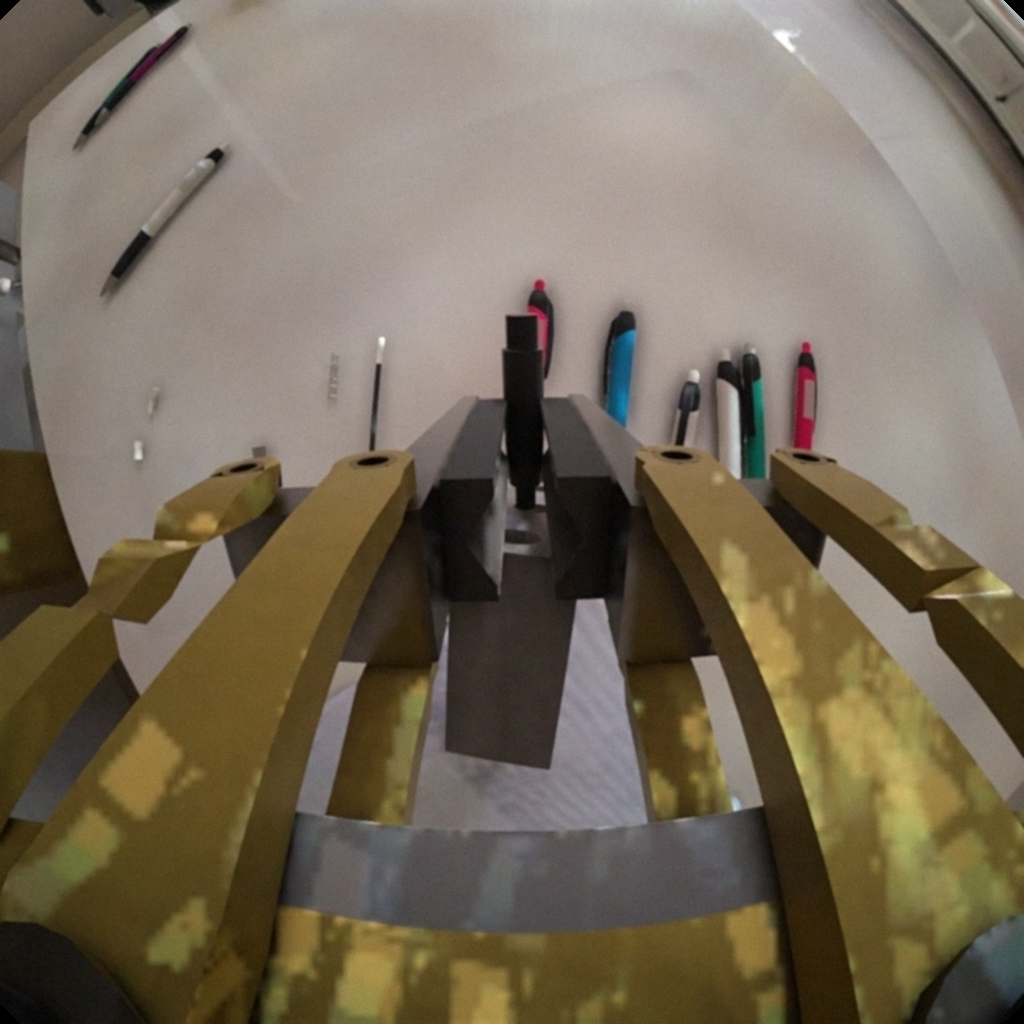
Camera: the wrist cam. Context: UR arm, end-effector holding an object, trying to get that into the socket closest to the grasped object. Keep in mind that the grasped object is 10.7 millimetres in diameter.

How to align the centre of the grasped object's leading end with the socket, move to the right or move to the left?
Right
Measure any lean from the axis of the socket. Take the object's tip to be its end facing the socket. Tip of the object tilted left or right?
Right
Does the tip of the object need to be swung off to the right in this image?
No.
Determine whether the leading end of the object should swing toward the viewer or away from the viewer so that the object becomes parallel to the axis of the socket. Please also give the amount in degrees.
13.4° toward
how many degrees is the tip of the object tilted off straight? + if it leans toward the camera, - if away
-13.4°
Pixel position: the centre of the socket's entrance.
(533, 507)
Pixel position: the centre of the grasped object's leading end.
(525, 505)
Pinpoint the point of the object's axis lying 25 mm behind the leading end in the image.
(524, 422)
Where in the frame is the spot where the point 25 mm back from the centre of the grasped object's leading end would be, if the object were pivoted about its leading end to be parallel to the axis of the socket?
(533, 419)
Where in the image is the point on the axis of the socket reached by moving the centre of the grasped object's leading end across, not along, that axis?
(533, 505)
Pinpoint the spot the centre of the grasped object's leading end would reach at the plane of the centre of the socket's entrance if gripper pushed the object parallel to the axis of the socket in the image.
(525, 508)
